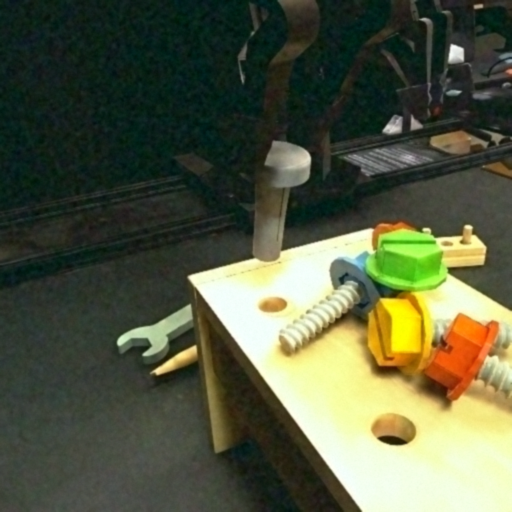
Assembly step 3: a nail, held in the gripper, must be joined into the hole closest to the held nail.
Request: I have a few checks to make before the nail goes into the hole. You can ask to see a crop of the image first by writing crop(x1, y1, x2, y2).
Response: crop(160, 150, 400, 390)
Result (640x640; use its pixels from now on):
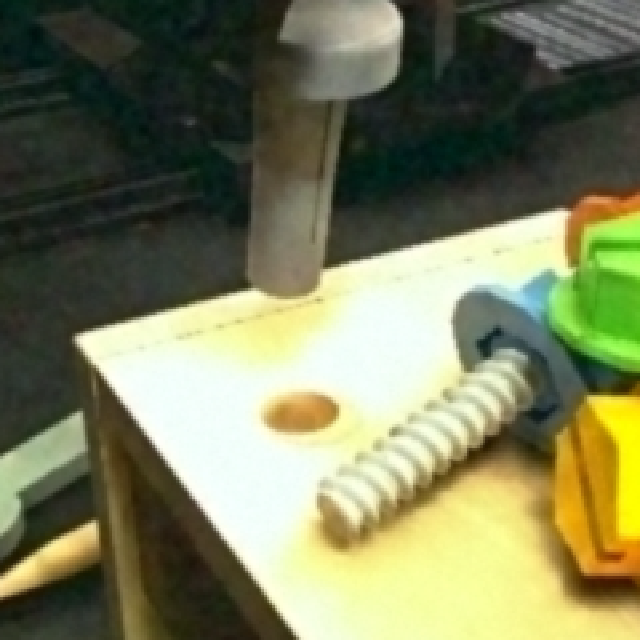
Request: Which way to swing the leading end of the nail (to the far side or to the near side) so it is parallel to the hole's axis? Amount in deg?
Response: near side, 6°
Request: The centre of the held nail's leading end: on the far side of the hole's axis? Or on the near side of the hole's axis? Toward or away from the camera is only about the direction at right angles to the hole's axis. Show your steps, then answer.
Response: Leading end at (283, 279), hole at (299, 411)
Gap along the axis ≈ 23.0 mm
Pushed straight in, it lands at (289, 382)
Its miss has a component of 29.6 px to the far side
Scale that way ≈ 2.7 px/mm
Offset = 29.6 / 2.7 = 11.0 mm
Answer: far side
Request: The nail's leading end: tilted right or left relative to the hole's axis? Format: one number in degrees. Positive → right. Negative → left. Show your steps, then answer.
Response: Leading end at (283, 279)
50 mm back along its center line: (306, 34)
If it were straight, that would be at (269, 24)
The difference has a component of 36.0 px right
At about 5.77 px/mm, that's 36.0 / 5.77 = 6.2 mm
Its back end leans asin(6.2 / 50) = 7° that way, so its leading end points left
Answer: -7
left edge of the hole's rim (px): (258, 414)
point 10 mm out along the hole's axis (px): (296, 366)
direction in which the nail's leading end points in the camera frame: [-0.07, 0.84, 0.54]
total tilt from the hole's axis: 9°
